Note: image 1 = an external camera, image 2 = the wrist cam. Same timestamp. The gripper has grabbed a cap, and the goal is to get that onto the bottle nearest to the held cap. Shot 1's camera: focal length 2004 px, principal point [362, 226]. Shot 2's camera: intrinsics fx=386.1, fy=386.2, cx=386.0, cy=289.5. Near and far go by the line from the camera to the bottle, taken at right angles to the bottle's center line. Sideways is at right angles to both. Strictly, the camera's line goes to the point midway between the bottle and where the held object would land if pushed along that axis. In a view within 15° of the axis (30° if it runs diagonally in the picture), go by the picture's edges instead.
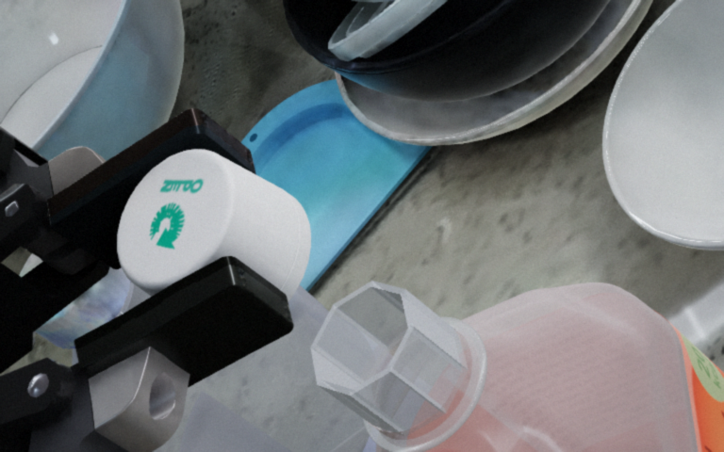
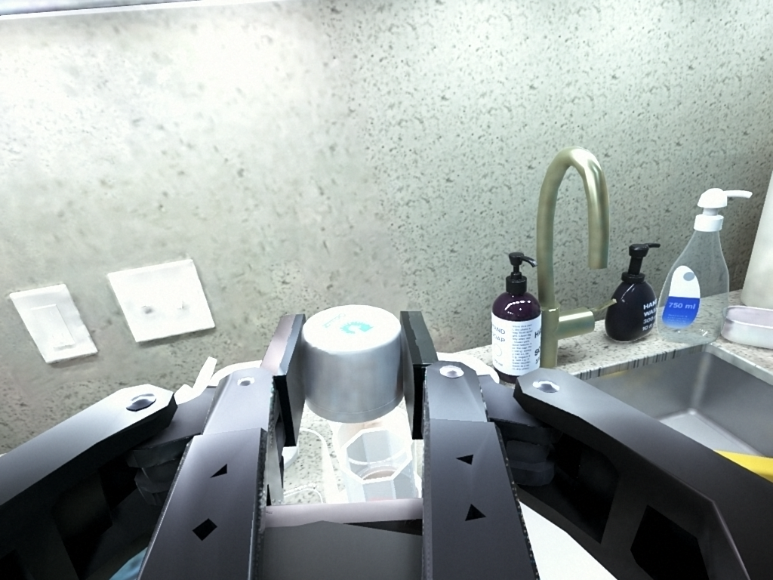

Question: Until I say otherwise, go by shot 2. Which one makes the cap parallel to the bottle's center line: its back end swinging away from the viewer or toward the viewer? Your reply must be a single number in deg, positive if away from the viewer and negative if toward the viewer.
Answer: 1
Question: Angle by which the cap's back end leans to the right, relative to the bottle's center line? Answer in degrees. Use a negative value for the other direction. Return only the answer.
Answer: 6
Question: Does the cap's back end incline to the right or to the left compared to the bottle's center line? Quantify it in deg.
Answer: Right, 6 degrees
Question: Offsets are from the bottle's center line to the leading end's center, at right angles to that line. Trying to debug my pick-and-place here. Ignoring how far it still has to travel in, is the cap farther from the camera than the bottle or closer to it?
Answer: Closer
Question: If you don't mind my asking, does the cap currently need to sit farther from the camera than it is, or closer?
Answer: farther
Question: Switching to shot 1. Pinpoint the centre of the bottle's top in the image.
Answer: [361, 337]
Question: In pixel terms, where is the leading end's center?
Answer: [247, 263]
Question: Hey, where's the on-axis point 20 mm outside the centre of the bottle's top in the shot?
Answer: [302, 292]
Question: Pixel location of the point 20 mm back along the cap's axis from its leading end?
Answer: [182, 223]
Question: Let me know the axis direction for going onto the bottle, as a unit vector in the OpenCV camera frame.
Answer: [0.59, 0.49, 0.64]
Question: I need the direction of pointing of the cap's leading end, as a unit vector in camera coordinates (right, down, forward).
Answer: [0.58, 0.40, 0.71]
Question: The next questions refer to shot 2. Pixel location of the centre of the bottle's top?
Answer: [376, 452]
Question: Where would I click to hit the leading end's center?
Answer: [354, 388]
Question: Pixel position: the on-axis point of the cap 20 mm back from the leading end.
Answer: [352, 334]
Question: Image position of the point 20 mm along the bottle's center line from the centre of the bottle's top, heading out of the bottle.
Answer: [368, 409]
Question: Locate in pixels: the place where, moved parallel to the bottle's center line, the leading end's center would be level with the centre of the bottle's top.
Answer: [368, 462]
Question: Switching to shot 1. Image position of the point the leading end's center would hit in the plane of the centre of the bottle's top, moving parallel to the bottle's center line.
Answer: [343, 336]
